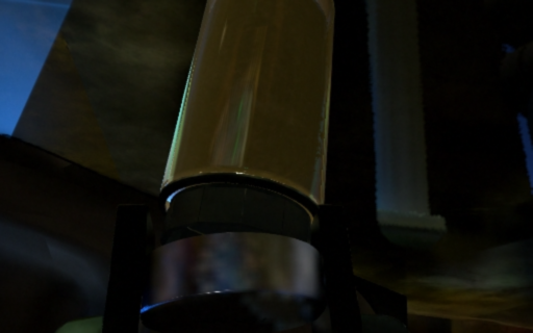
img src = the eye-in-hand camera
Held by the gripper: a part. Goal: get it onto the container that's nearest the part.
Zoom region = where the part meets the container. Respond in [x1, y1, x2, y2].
[110, 63, 380, 333]
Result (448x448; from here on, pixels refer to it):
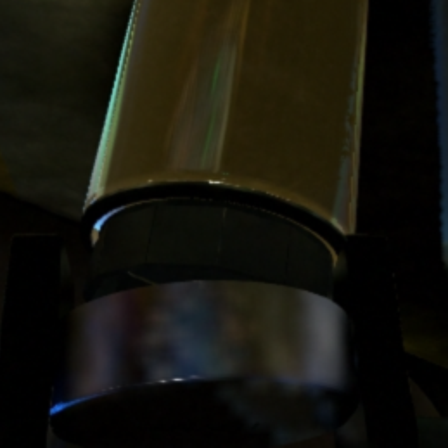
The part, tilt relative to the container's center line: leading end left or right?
left
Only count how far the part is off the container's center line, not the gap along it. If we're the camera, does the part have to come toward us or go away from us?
away from us
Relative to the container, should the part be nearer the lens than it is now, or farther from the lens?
Farther
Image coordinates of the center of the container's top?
(206, 315)
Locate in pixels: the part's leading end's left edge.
(50, 340)
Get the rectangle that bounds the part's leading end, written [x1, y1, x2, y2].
[49, 279, 350, 379]
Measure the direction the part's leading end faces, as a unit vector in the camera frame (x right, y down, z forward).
[-0.06, -0.87, 0.50]
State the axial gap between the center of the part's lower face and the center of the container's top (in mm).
4.1 mm
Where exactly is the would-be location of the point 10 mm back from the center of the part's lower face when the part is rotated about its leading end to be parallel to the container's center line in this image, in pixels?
(192, 405)
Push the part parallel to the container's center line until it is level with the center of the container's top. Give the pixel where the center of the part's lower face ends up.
(206, 310)
